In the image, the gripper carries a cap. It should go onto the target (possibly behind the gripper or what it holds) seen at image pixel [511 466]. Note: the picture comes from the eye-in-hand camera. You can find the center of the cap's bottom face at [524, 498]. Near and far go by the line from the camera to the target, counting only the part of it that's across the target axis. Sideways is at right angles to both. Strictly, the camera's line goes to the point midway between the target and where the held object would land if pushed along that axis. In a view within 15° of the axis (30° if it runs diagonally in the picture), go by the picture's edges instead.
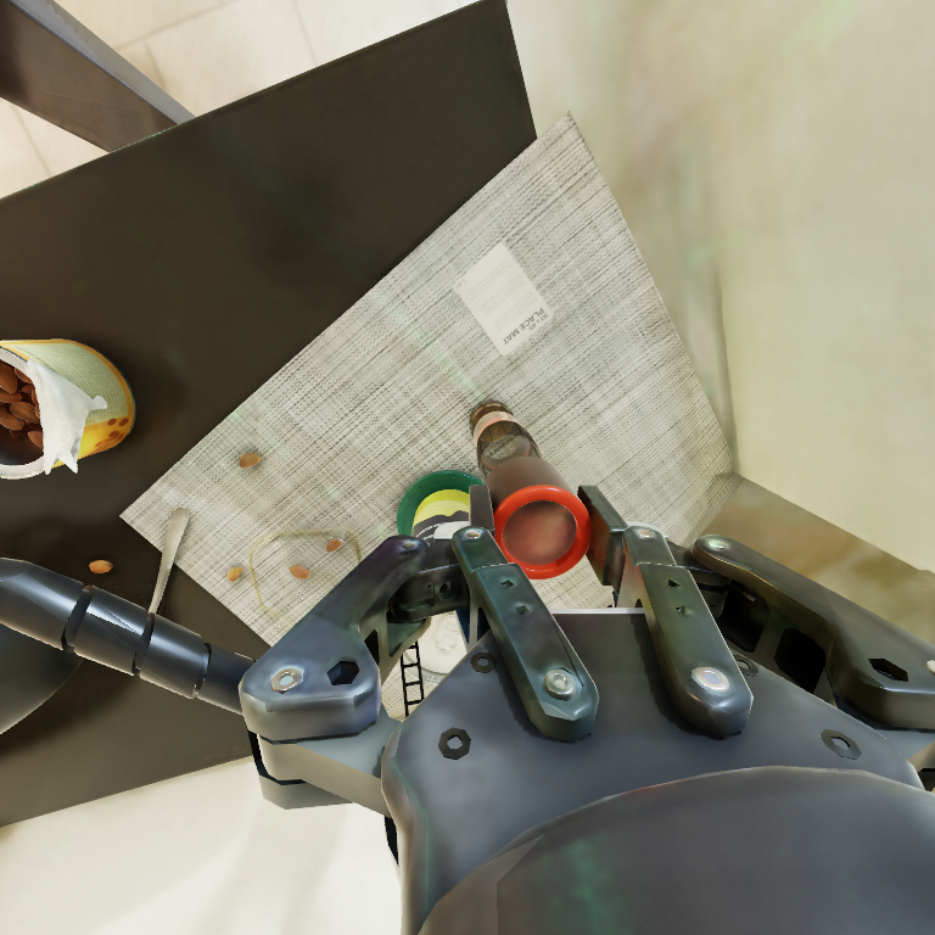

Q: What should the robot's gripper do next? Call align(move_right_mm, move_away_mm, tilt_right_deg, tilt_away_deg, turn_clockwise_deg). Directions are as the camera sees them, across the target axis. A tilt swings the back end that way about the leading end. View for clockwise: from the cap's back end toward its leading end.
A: align(-0.1, -4.3, 1, 0, 0)
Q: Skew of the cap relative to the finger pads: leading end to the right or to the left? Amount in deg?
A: 1 deg right
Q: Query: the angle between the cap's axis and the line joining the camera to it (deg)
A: 24
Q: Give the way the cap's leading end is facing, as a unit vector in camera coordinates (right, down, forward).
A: [-0.01, -0.32, 0.95]
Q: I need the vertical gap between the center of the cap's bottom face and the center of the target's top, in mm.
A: 33
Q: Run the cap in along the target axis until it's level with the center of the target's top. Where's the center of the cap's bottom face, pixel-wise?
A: [514, 473]
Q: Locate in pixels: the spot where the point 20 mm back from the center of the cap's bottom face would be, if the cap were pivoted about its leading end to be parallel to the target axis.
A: [531, 517]
